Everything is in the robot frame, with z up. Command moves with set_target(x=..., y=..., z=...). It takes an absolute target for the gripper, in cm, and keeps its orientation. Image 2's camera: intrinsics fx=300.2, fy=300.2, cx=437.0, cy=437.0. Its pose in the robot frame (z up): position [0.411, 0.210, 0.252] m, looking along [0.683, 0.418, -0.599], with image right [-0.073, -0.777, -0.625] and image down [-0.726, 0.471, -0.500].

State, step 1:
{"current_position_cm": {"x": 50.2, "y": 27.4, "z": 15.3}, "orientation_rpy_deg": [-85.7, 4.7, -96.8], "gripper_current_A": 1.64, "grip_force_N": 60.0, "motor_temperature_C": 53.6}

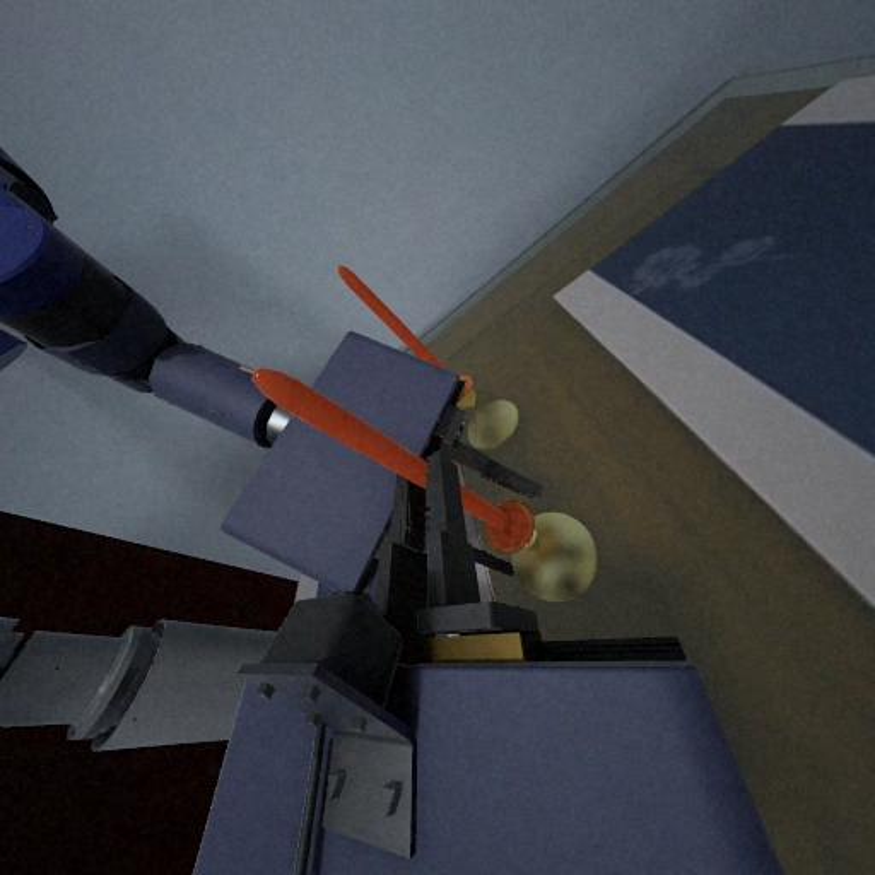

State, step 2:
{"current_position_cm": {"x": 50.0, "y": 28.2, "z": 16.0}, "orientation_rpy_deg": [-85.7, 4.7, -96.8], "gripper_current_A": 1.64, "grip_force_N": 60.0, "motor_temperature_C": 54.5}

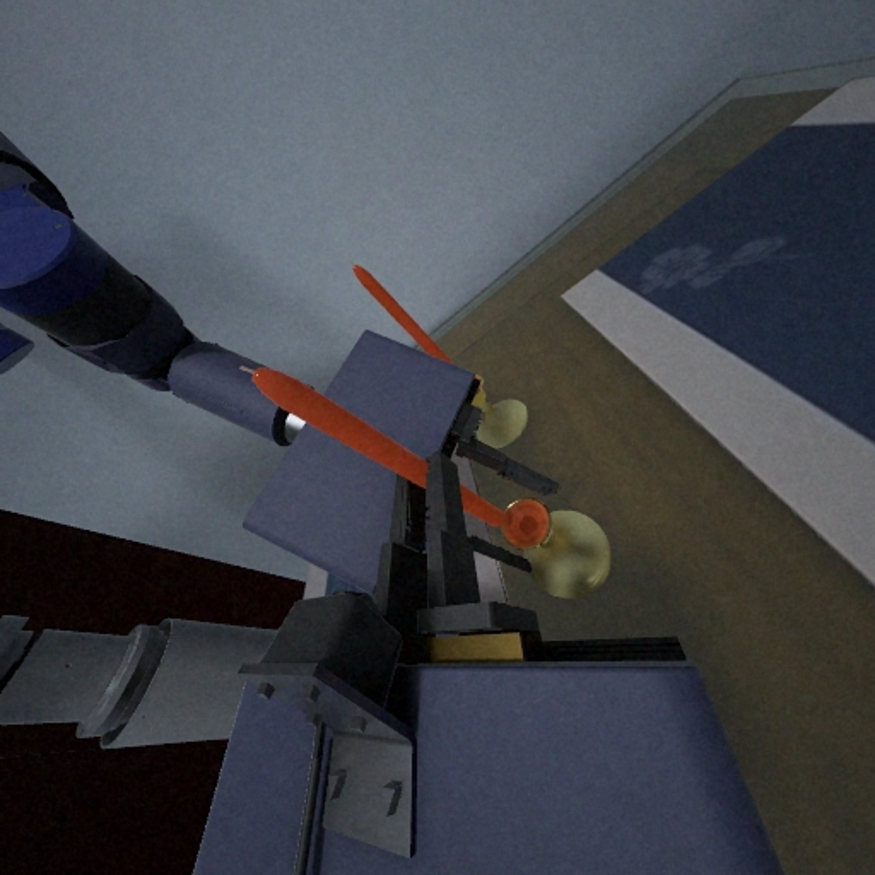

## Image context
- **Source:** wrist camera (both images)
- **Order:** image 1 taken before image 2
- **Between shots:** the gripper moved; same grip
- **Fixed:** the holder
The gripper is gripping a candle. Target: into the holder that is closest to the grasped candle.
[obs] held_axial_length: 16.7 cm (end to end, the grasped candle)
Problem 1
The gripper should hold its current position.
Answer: set_target(x=50.0, y=28.2, z=16.0)
